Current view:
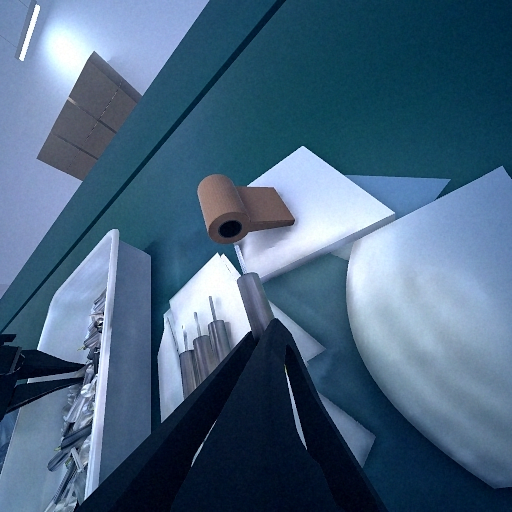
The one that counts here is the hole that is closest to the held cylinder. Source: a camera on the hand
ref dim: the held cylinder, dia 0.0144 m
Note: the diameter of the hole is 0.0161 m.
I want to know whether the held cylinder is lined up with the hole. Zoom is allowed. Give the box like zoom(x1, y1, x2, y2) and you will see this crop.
zoom(180, 200, 290, 310)
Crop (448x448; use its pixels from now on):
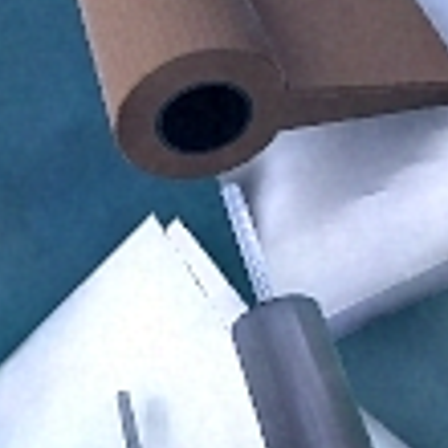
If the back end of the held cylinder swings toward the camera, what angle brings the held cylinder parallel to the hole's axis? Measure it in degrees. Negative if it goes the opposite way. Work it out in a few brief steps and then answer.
Leading end at (230, 188)
30 mm back along its center line: (281, 337)
If it were straight, that would be at (282, 334)
The difference has a component of 3.3 px away from the camera
At about 2.95 px/mm, that's 3.3 / 2.95 = 1.1 mm
Its back end leans asin(1.1 / 30) = 2° that way, so its leading end points toward the camera
=> 2
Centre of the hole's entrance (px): (205, 119)
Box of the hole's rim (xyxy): [161, 85, 248, 151]
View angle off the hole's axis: 46°
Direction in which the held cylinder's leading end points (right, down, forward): [-0.32, -0.79, 0.52]
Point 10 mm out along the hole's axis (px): (219, 159)
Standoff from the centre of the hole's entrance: 15.2 mm
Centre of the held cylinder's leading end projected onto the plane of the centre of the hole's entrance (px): (208, 127)
